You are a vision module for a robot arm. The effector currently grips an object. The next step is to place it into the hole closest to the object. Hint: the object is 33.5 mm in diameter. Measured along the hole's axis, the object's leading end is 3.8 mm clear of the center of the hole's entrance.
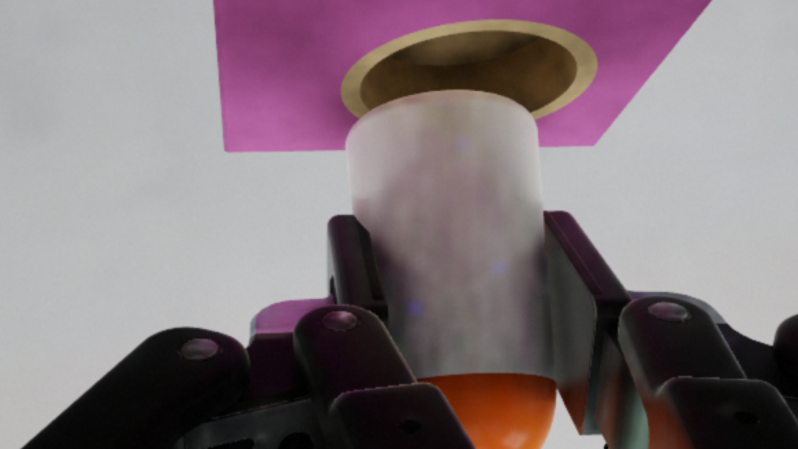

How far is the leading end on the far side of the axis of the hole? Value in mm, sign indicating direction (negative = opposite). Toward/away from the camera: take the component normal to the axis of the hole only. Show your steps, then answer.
Leading end at [438, 126], hole at [466, 84]
Gap along the axis ≈ 3.8 mm
Pushed straight in, it lands at [436, 107]
Its miss has a component of 19.0 px farther from the camera
Scale that way ≈ 2.47 px/mm
Offset = 19.0 / 2.47 = 7.7 mm
=> 7.7
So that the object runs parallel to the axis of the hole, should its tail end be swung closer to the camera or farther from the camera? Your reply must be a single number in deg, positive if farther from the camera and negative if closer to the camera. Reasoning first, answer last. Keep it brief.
Leading end at [438, 126]
50 mm back along its center line: [465, 412]
If it were straight, that would be at [465, 413]
The difference has a component of 0.5 px closer to the camera
At about 0.86 px/mm, that's 0.5 / 0.86 = 0.6 mm
Its tail end leans asin(0.6 / 50) = 1° that way, so its leading end points farther from the camera
=> 1
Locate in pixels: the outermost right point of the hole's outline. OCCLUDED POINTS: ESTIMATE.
[577, 72]
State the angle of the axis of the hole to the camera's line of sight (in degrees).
64°
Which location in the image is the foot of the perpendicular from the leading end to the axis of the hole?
[468, 105]
